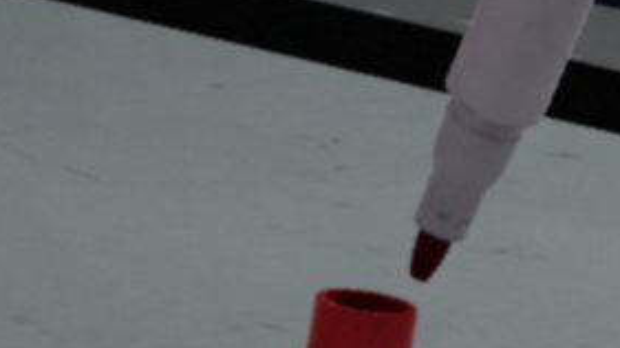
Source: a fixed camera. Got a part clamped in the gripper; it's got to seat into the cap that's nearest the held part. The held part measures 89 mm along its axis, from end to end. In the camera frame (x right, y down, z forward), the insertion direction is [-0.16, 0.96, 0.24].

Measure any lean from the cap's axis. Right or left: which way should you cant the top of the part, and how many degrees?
Left, 13 degrees

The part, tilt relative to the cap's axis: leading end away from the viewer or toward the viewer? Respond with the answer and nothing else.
Away

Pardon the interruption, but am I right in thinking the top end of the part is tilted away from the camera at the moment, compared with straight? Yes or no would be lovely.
No

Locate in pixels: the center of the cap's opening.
(366, 301)

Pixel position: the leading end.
(417, 278)

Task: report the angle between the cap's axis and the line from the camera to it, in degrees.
77°

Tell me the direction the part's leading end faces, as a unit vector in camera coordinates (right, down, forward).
[-0.36, 0.84, 0.41]

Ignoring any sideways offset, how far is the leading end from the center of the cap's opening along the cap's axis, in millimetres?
2.4 mm

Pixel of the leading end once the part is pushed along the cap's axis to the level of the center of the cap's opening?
(413, 304)

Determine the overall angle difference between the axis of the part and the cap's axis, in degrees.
17°
